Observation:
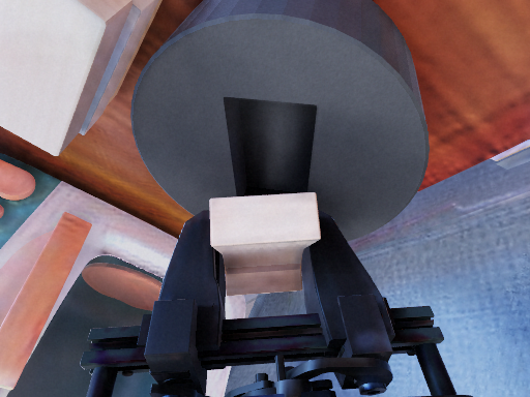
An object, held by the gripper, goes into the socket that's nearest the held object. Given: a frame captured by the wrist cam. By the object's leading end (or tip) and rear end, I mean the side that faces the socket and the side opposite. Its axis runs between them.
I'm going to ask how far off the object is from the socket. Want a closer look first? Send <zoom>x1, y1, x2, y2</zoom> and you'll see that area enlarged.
<zoom>40, 0, 350, 310</zoom>
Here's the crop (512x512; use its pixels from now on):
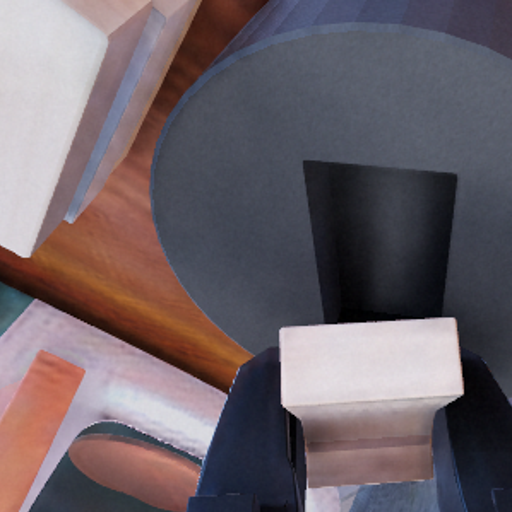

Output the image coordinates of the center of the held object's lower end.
[364, 355]

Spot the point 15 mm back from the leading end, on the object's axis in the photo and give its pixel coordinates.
[369, 423]

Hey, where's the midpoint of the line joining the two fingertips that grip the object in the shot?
[365, 377]

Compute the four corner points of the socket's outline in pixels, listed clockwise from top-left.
[301, 159], [458, 173], [436, 365], [328, 350]

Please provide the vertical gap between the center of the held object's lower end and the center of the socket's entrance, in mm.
18.8

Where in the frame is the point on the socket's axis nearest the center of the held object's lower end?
[363, 340]

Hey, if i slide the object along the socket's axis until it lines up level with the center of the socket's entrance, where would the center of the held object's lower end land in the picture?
[380, 295]

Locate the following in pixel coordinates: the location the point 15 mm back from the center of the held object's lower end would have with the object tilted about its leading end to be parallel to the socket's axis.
[349, 412]

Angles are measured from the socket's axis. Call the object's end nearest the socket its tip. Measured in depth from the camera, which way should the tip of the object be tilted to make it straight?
Away from the camera

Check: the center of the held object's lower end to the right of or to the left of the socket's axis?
Right

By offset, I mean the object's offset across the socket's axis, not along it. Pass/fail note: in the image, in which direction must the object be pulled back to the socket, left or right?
Left

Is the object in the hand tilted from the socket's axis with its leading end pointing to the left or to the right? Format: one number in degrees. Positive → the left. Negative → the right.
18

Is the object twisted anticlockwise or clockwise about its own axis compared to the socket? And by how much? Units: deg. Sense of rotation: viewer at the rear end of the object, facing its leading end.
5° clockwise

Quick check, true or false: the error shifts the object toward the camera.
False

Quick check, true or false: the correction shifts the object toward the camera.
True

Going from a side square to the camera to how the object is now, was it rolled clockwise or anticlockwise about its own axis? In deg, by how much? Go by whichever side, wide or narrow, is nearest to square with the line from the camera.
2° clockwise
